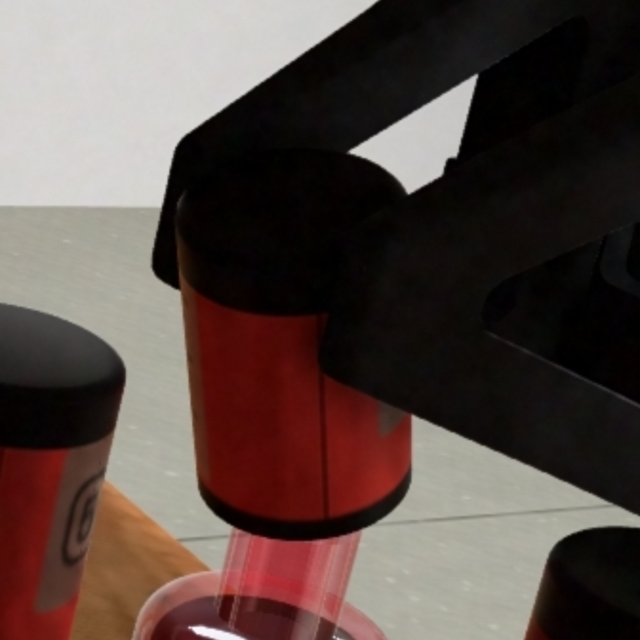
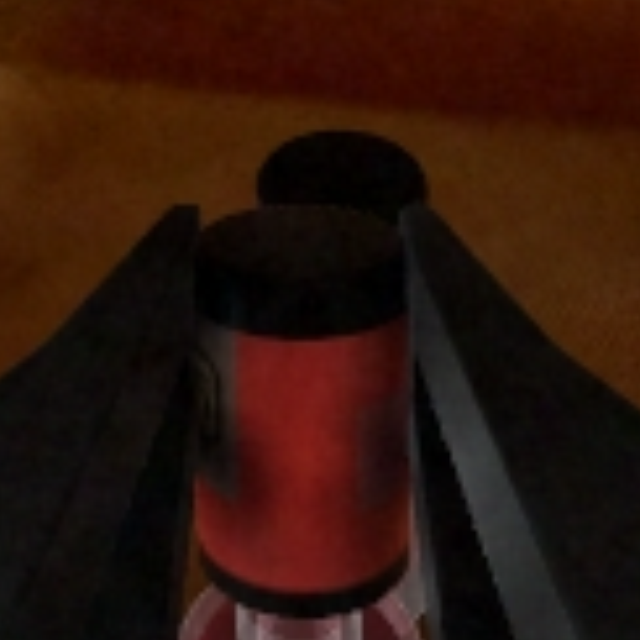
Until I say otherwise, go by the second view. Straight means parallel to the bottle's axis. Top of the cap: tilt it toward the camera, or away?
Toward
